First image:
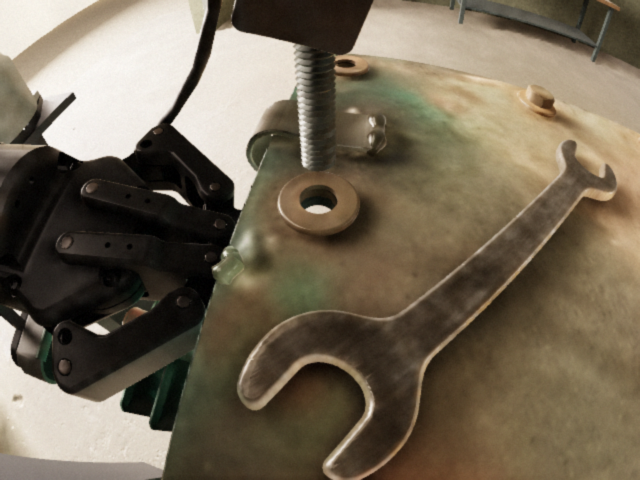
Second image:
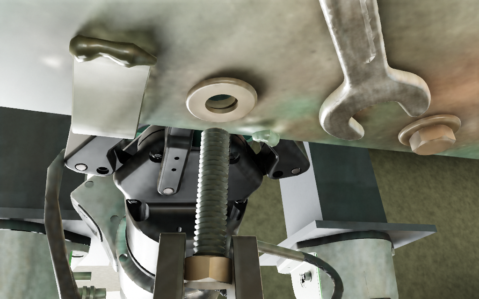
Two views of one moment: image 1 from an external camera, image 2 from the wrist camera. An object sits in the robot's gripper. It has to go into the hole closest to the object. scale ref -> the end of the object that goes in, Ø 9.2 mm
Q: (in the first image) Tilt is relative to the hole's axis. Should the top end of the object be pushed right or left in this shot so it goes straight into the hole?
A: Right.
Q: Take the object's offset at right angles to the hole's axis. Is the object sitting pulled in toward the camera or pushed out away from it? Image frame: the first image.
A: Pushed out away from the camera, 3 mm.
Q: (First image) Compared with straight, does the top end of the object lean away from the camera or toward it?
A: away
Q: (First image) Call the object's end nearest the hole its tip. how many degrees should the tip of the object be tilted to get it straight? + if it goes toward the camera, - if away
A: -5°
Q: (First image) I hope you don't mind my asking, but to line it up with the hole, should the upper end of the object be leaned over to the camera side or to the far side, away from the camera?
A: Camera side
